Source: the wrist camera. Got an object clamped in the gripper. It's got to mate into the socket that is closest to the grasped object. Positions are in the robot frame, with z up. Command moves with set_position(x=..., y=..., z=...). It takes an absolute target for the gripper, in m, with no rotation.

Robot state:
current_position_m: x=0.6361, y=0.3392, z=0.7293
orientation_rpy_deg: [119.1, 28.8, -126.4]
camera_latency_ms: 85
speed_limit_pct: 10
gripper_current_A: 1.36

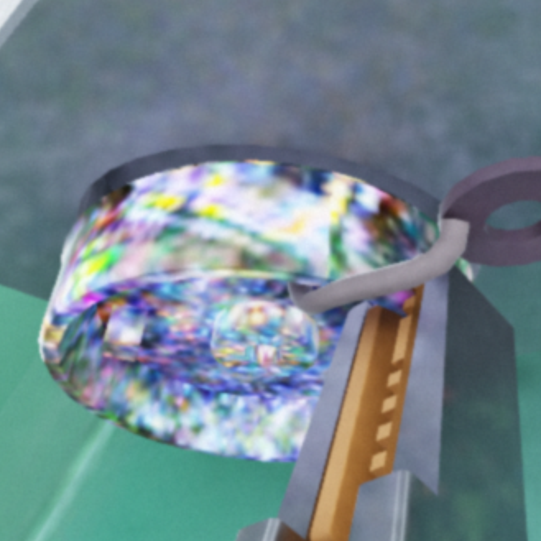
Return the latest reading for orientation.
[119.1, 28.8, -126.4]
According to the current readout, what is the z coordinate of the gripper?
0.7293
